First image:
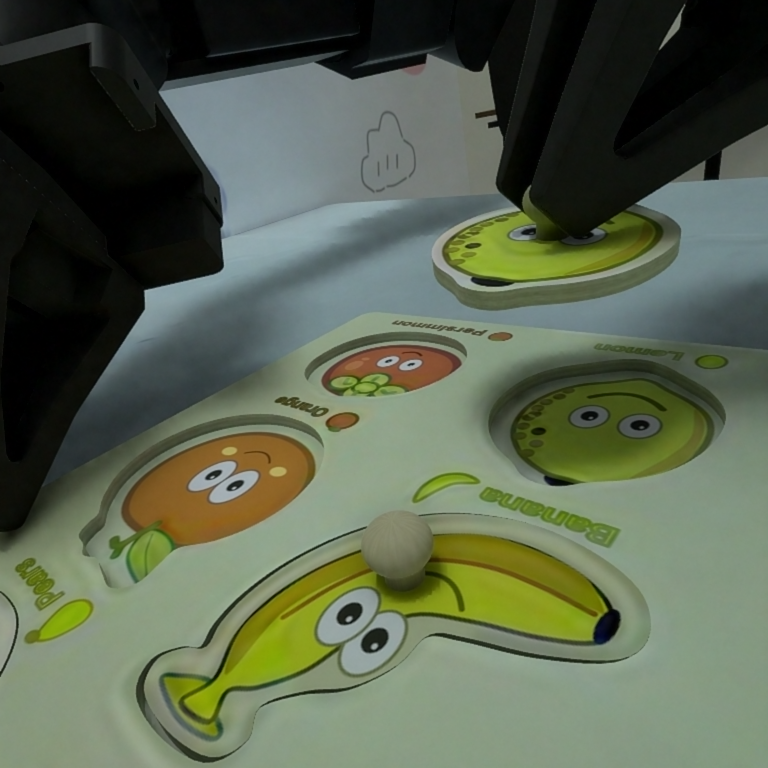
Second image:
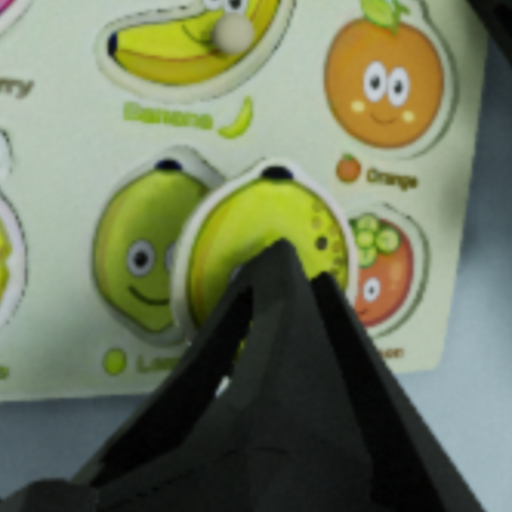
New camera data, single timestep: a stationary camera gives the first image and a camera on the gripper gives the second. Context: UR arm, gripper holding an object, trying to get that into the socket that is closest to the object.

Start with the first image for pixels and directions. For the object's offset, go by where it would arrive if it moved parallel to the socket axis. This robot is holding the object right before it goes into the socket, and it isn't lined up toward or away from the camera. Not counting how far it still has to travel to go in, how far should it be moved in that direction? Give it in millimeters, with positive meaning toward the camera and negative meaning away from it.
+4.2 mm

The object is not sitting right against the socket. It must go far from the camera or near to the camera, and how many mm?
Near to the camera, by 4.2 mm.

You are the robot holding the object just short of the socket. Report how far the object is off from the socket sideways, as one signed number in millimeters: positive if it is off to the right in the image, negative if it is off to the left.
-8.5 mm

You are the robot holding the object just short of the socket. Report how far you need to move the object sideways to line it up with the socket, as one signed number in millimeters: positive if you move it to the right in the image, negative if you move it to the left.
+8.5 mm

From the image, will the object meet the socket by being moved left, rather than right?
No

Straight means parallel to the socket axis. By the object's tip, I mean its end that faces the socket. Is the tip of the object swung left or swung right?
It's swung left.

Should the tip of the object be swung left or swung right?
It should be swung right.

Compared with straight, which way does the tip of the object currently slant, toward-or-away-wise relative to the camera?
Away from the camera
